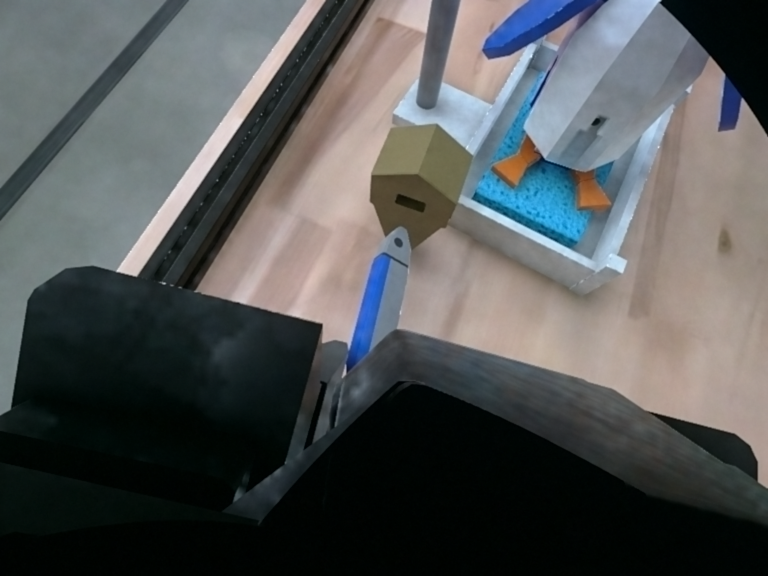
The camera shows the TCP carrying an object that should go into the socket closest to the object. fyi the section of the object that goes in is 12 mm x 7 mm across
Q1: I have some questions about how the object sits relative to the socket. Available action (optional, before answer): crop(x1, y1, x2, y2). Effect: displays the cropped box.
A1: crop(250, 170, 500, 420)
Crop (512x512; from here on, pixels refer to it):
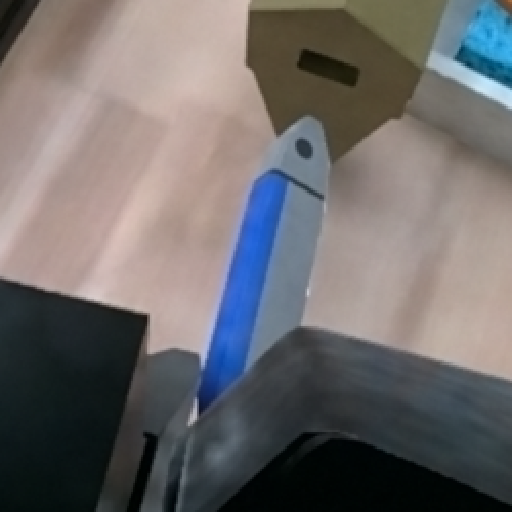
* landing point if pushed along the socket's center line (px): (332,52)
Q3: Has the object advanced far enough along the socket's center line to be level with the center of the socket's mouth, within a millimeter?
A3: no
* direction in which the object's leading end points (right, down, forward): [0.20, -0.85, 0.50]
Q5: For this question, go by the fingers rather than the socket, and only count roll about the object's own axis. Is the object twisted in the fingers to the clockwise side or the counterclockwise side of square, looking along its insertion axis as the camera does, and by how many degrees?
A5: the clockwise side, 22 degrees
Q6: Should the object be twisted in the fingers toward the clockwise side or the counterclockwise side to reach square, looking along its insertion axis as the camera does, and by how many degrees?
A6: the counterclockwise side, 22 degrees
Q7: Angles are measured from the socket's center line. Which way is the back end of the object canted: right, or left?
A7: It's canted right.
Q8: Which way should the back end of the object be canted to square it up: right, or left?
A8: It should be canted left.
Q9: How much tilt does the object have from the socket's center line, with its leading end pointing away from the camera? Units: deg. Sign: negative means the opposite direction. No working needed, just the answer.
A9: 12
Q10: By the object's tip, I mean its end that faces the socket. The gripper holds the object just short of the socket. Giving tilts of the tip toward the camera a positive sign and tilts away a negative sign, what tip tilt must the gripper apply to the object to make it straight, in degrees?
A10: +12°
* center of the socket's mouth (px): (328,68)
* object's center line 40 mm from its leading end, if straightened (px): (228,325)
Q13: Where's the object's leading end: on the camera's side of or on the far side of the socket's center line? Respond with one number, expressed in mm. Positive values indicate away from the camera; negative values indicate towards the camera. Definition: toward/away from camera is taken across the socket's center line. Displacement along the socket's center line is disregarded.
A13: -5.7
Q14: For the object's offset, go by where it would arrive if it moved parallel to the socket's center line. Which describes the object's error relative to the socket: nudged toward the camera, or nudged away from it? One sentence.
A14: It's nudged toward the camera.
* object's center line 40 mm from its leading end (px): (260,319)
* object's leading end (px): (305,124)
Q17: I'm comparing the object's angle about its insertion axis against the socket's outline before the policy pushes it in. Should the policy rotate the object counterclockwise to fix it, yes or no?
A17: Yes.
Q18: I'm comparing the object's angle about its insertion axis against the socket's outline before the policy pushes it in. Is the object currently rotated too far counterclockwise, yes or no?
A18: No.
